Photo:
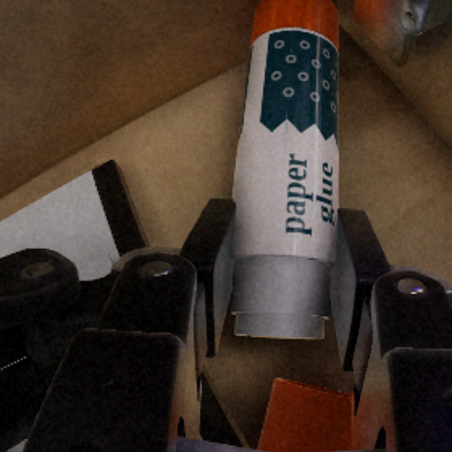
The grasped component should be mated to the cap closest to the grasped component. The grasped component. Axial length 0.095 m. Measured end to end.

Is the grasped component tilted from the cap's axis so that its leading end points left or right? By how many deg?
13 deg right
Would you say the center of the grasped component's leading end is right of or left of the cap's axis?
left
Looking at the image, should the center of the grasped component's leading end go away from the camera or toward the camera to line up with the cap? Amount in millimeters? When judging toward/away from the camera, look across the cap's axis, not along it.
Can't tell exactly from this view: probably between 6 mm toward and 14 mm away. A closer look or another angle would help.
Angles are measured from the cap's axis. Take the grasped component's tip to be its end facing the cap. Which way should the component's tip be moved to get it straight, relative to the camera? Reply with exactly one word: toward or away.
toward
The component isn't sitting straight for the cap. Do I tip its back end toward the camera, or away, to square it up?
Away
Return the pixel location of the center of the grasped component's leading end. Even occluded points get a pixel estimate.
(279, 337)
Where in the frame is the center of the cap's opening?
(332, 391)
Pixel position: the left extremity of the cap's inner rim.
(282, 379)
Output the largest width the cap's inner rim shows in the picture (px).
103
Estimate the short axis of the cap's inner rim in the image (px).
5
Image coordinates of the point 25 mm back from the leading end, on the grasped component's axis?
(283, 235)
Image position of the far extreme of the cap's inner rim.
(329, 389)
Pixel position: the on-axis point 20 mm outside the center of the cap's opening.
(351, 312)
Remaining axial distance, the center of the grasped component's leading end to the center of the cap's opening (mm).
10 mm
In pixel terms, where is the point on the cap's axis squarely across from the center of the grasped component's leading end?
(342, 353)
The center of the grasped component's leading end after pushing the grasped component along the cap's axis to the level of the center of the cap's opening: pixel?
(268, 376)
